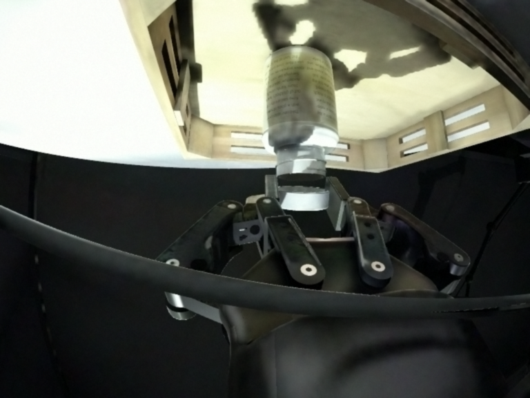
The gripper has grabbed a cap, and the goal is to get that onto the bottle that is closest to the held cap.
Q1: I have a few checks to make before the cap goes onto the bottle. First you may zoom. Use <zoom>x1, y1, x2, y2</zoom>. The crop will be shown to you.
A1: <zoom>270, 140, 370, 240</zoom>
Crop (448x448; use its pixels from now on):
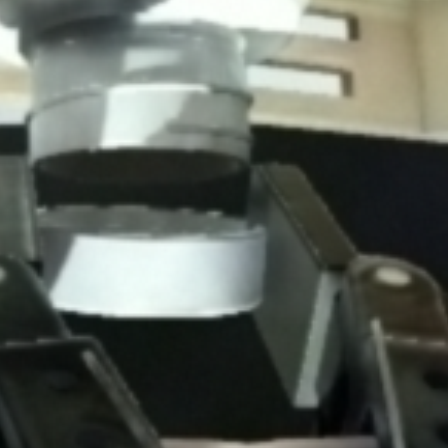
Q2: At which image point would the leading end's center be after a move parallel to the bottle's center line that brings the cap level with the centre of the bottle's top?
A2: (140,164)
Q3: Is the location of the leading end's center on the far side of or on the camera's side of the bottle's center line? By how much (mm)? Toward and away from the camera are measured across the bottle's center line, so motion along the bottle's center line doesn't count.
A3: Hard to tell from this view: probably between 7.0 mm to the camera's side and 5.0 mm to the far side. A closer look or another angle would help.
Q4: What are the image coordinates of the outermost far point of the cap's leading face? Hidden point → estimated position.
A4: (142,206)
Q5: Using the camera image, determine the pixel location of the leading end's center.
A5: (141,219)
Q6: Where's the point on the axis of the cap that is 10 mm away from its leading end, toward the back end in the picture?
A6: (138,283)
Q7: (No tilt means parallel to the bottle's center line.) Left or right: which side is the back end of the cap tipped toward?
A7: Left
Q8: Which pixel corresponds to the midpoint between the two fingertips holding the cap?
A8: (135,215)
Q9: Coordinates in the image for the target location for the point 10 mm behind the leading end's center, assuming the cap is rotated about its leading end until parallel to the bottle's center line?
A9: (141,284)
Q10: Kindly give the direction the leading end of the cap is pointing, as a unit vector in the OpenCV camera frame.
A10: [0.02, -0.99, -0.16]
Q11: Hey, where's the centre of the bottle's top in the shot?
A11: (140,166)
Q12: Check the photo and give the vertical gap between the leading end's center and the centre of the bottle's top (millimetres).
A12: 8.5 mm
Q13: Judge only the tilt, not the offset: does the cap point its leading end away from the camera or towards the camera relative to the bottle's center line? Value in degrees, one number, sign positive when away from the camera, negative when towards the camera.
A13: -14
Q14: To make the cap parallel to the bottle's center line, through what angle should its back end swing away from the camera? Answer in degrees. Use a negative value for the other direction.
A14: -14
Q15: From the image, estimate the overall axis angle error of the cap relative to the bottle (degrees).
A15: 14°
